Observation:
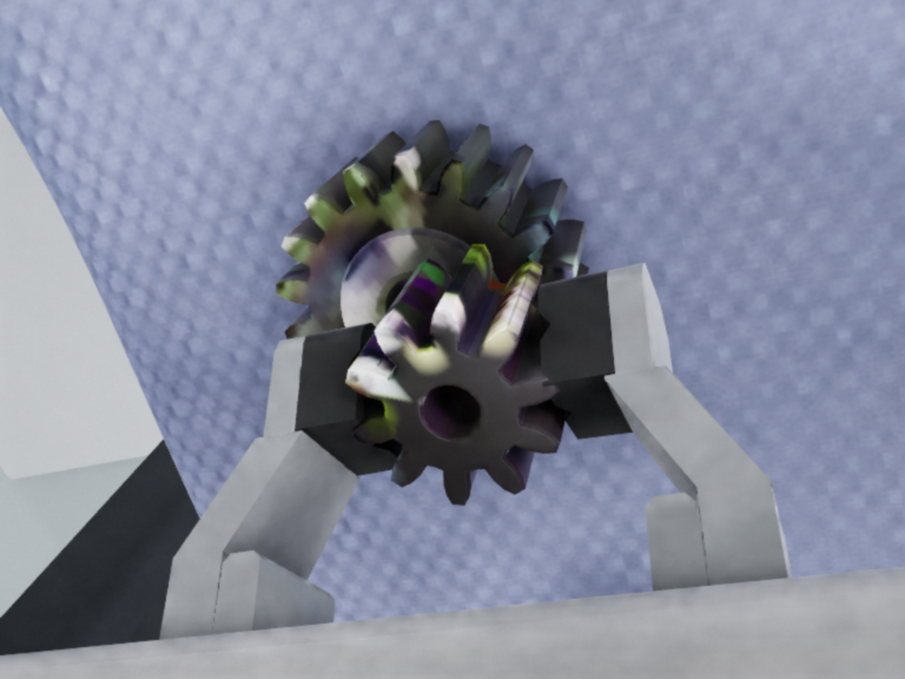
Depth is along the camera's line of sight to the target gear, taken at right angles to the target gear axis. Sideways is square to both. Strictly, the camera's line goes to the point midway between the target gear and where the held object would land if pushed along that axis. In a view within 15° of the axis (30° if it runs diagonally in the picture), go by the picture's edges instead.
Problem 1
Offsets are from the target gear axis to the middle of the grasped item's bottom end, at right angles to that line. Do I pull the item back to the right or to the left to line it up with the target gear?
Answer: left
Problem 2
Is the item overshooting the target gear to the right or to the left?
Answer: right
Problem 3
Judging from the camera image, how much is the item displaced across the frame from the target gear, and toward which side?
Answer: 11 mm toward the right
